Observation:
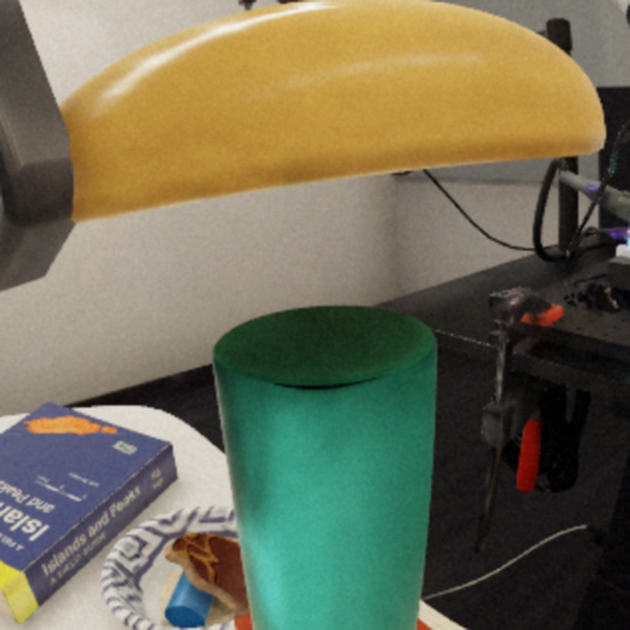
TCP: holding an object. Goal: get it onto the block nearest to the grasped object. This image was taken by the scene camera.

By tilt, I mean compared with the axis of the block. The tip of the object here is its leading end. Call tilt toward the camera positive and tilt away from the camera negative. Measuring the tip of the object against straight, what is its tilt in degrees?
+3°
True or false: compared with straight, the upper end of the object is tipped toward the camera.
False
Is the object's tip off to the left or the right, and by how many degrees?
The right, 4°
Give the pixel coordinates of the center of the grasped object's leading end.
[314, 183]
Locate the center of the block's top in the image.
[324, 334]
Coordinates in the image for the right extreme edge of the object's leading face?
[571, 157]
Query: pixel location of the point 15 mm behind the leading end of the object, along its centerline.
[296, 70]
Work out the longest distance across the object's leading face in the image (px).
582 px
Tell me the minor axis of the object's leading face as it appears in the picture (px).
17 px
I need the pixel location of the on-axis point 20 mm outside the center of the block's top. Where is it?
[313, 185]
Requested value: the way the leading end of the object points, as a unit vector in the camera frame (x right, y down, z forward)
[0.15, 0.96, 0.23]
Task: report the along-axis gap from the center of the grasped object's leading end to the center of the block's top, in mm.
20 mm
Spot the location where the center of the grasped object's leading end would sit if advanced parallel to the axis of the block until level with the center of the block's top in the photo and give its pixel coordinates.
[325, 333]
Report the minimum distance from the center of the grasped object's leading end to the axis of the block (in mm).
0 mm
